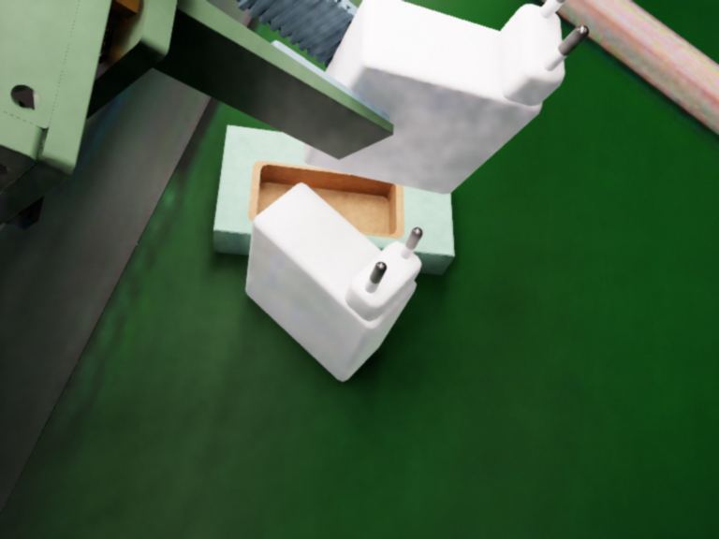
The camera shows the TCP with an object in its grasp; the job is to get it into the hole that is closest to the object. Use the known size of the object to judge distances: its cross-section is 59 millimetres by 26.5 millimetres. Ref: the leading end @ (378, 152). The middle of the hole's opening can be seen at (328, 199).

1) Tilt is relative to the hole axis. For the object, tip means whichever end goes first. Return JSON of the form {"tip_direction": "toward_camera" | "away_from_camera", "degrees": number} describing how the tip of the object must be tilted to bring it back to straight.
{"tip_direction": "toward_camera", "degrees": 4}
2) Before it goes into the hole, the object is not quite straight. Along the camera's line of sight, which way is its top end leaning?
Toward the camera
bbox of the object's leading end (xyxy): [302, 106, 447, 197]
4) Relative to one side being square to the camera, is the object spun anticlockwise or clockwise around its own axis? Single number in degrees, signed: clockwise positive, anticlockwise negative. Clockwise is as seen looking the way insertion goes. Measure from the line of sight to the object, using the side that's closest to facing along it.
-31
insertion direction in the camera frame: [-0.19, 0.45, 0.87]
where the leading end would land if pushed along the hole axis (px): (353, 220)
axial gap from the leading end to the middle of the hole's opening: 50 mm
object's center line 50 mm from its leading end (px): (438, 75)
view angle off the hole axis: 34°
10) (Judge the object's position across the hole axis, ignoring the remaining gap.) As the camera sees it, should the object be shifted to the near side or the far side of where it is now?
the far side
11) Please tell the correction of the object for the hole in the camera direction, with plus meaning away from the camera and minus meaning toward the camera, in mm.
+7 mm
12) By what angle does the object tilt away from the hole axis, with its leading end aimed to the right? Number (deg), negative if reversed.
-11
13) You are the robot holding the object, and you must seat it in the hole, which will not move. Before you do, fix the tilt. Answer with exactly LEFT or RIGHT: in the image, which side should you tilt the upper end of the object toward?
LEFT
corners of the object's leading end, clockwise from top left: (306, 106), (446, 140), (447, 197), (302, 166)
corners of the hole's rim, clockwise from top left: (261, 163), (395, 180), (396, 235), (255, 219)
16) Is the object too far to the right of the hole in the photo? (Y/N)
Y
